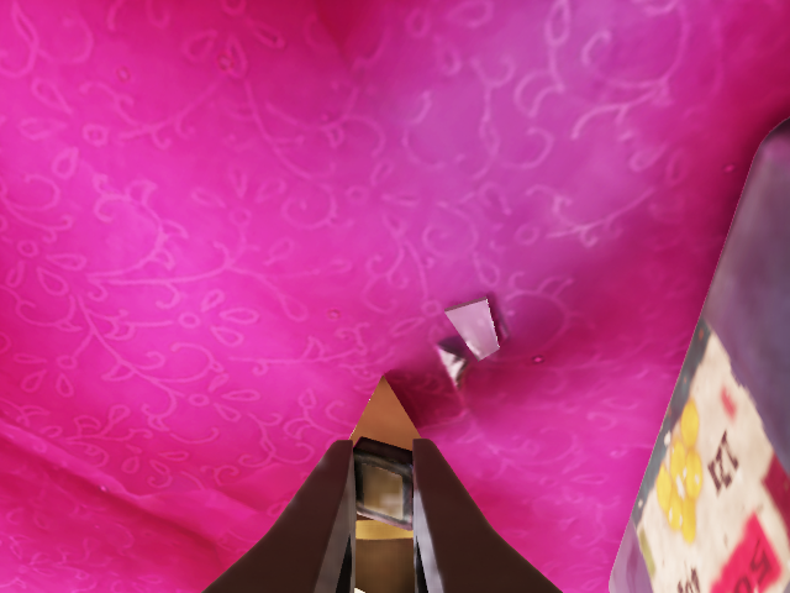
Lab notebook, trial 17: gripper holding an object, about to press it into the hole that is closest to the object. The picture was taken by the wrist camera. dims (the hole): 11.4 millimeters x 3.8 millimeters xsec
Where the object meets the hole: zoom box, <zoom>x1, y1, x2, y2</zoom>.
<zoom>330, 420, 460, 550</zoom>
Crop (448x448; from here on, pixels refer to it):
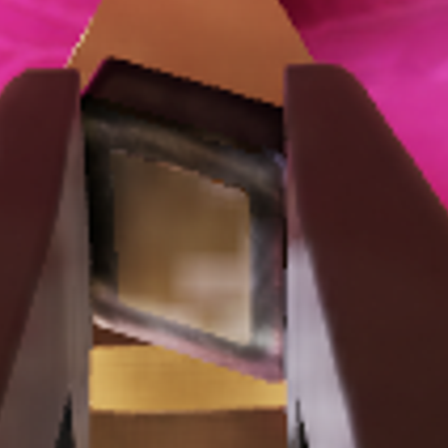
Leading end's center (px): (197, 335)
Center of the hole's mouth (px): (202, 376)
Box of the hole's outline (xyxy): [87, 340, 317, 411]
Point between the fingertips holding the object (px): (185, 165)
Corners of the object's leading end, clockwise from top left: (111, 282), (308, 346), (287, 392), (86, 325)
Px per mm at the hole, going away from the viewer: 17.0
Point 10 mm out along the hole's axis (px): (200, 239)
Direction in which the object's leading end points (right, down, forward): [0.01, 0.84, 0.55]
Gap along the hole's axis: 2.2 mm
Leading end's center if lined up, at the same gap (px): (201, 347)
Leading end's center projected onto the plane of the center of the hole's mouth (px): (197, 364)
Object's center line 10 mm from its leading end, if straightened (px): (195, 196)
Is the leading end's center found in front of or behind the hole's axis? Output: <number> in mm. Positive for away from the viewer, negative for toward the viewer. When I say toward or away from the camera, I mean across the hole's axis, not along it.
0.7
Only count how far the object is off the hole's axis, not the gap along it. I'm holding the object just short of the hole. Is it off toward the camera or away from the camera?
It's off away from the camera.
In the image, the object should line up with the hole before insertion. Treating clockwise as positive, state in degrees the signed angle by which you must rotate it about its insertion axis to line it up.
-25°
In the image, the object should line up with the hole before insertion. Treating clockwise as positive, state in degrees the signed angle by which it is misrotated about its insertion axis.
+25°
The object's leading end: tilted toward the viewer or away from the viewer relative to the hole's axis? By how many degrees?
Toward, 1°
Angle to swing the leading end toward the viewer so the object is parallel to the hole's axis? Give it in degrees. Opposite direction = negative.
-1
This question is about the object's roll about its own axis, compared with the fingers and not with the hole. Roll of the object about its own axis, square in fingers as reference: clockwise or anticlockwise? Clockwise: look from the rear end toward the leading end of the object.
Clockwise
